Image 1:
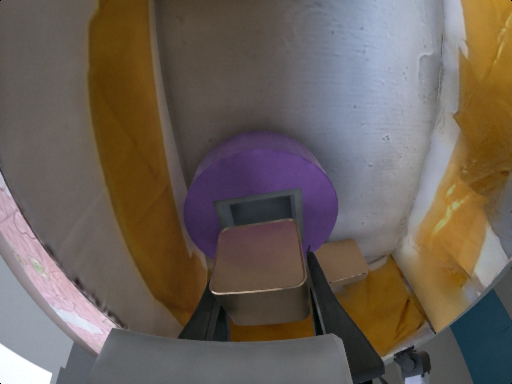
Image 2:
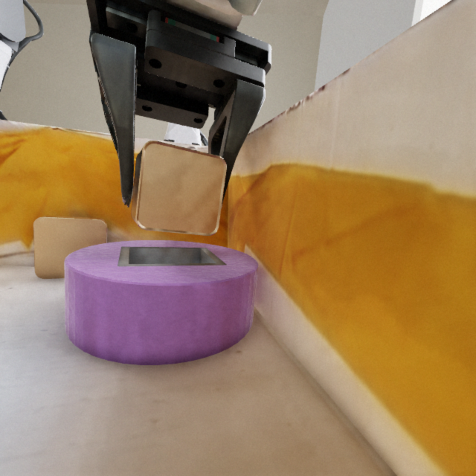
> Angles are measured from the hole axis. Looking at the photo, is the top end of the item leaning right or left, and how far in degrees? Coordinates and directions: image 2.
Right, 4°

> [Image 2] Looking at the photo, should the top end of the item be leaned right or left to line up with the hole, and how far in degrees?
Left, 4°

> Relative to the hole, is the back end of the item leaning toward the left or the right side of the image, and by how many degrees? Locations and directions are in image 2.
Toward the right side, 4 degrees

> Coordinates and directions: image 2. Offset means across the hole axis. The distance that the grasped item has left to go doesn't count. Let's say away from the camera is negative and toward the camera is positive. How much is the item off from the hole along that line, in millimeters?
-4.0 mm

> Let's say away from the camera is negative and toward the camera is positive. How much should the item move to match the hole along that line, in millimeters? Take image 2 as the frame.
+4.0 mm

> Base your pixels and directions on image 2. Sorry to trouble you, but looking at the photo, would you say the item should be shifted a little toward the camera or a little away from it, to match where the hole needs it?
toward
